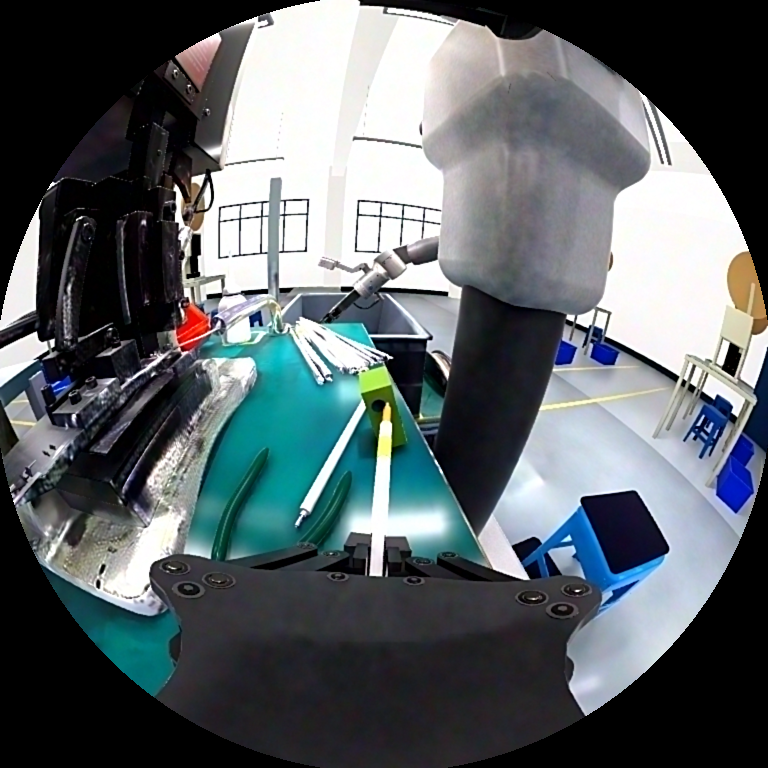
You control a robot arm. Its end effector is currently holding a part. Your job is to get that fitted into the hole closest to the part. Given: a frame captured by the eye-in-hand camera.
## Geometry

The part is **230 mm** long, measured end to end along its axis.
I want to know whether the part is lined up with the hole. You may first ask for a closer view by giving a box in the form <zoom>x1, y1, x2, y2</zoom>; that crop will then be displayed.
<zoom>330, 340, 430, 440</zoom>
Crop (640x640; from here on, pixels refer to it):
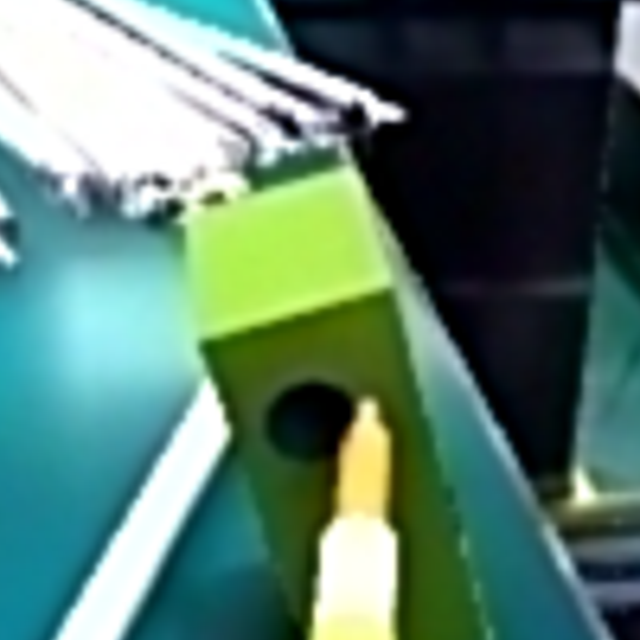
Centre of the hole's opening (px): [312, 422]
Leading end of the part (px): [368, 408]
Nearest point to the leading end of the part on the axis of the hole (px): [314, 435]
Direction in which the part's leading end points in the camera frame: [0.05, -0.49, 0.87]
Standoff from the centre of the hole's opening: 2.7 mm
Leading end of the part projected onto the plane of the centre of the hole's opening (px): [364, 396]
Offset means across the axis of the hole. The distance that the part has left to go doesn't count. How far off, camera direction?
1.9 mm too close to the camera.
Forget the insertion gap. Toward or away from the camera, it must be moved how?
Away from the camera
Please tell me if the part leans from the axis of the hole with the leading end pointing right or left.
Right
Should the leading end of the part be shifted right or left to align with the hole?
Left
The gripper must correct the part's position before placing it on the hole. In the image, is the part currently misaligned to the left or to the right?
To the right
